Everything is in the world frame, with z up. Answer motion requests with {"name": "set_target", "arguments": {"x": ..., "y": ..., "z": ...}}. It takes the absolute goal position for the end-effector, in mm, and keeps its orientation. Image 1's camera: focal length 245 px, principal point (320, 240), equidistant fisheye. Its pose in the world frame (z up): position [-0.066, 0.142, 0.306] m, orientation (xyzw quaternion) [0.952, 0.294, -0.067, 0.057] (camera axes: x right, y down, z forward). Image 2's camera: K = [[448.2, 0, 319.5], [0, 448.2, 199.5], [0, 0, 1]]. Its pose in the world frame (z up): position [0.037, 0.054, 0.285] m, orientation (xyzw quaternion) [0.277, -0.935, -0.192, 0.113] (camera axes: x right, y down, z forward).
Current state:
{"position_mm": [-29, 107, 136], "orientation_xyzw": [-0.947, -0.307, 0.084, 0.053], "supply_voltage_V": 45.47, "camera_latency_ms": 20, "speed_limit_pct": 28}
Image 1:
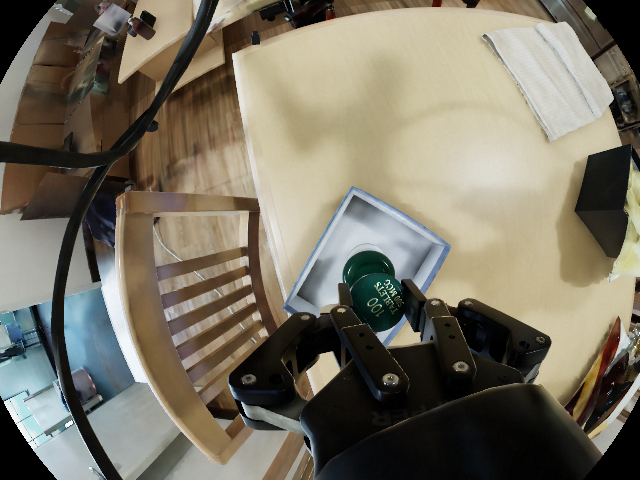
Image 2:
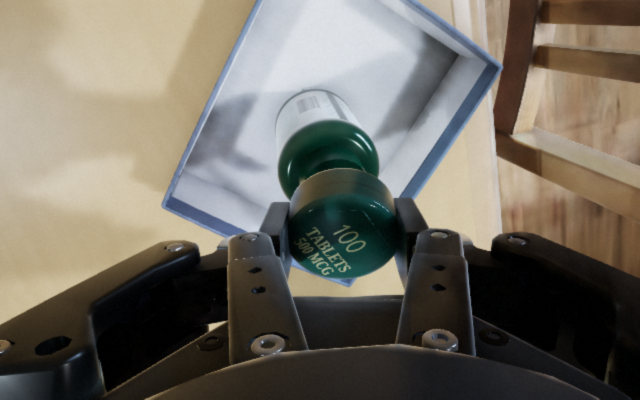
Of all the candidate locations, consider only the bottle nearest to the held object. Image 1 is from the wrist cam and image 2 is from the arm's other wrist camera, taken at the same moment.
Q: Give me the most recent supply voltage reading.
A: 45.47 V
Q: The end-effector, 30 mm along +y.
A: {"name": "set_target", "arguments": {"x": -29, "y": 137, "z": 136}}
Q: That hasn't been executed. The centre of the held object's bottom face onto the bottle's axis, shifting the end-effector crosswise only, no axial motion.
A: {"name": "set_target", "arguments": {"x": -34, "y": 110, "z": 136}}
